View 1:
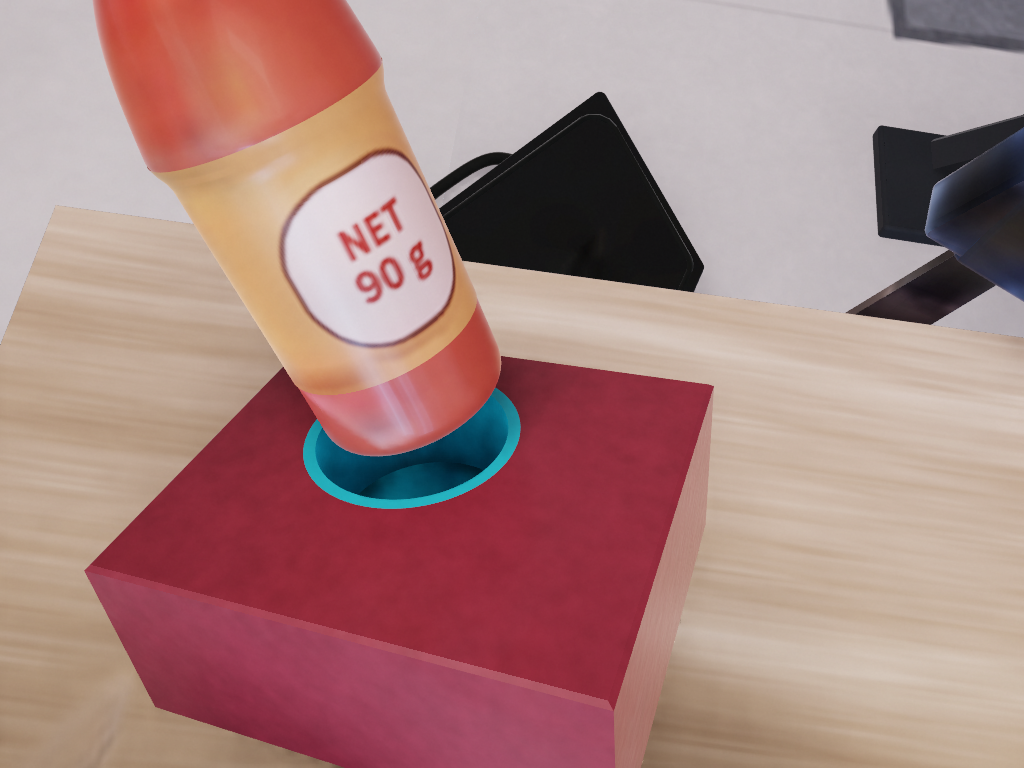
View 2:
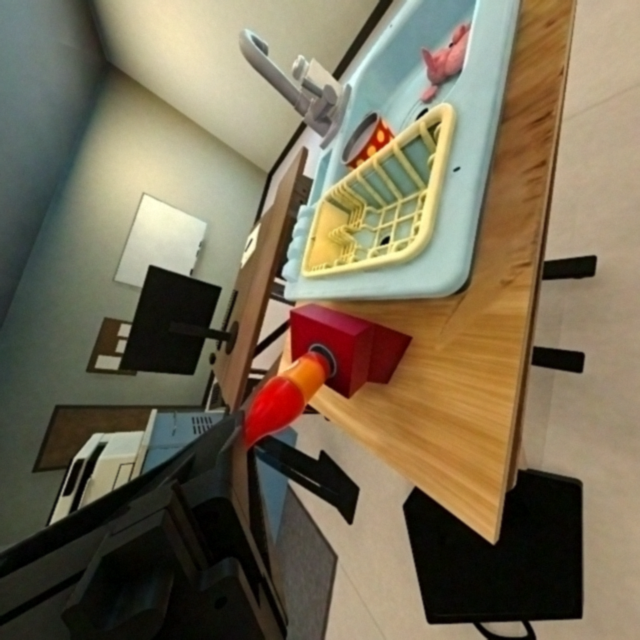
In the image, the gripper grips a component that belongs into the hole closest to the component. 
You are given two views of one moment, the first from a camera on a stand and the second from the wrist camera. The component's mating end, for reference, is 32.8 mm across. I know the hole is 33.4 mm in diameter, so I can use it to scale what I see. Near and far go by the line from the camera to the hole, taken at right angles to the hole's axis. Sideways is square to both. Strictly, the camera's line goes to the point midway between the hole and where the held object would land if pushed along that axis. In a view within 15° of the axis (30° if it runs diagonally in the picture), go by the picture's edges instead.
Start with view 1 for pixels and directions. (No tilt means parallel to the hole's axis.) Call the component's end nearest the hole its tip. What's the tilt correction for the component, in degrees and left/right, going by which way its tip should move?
15° left

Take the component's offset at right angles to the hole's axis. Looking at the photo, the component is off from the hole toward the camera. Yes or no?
No

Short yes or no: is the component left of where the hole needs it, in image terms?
No

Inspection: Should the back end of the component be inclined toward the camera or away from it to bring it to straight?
The back end should be inclined 4° toward the camera.
